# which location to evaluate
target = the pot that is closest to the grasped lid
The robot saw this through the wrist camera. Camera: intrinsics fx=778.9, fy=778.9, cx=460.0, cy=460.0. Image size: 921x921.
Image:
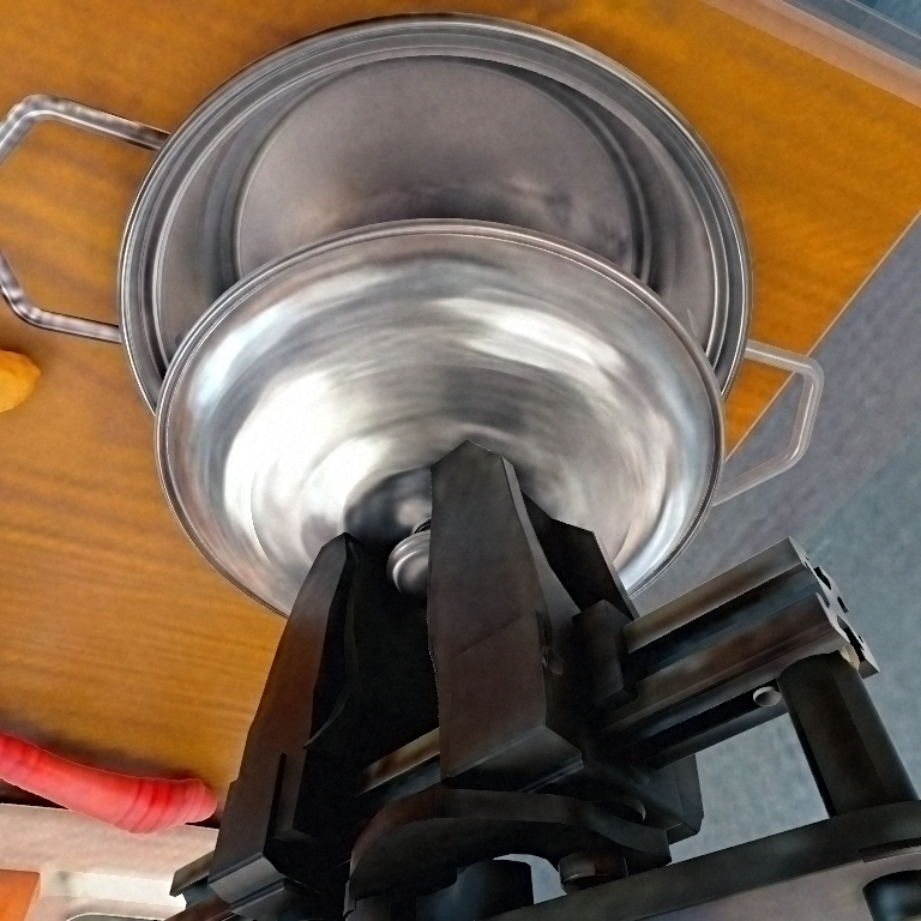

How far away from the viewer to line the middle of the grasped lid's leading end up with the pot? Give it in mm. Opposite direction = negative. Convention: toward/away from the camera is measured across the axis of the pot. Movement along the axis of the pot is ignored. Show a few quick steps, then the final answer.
Leading end at (444, 474), pot at (439, 362)
Gap along the axis ≈ 5.2 mm
Pushed straight in, it lands at (444, 454)
Its miss has a component of 91.9 px away from the viewer
Scale that way ≈ 4.68 px/mm
Offset = 91.9 / 4.68 = 19.6 mm
Final answer: -19.6
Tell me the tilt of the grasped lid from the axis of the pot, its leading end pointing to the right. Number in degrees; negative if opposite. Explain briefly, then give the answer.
Leading end at (444, 474)
10 mm back along its center line: (444, 514)
If it were straight, that would be at (445, 514)
The difference has a component of 1.2 px to the left
At about 6.09 px/mm, that's 1.2 / 6.09 = 0.2 mm
Its tail end leans asin(0.2 / 10) = 1° that way, so its leading end points to the right
Final answer: 1
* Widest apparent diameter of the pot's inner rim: 611 px
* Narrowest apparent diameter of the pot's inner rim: 527 px
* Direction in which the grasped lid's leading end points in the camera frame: [-0.01, -0.66, 0.75]
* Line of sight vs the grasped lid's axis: 42 degrees
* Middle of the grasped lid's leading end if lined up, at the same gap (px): (439, 381)
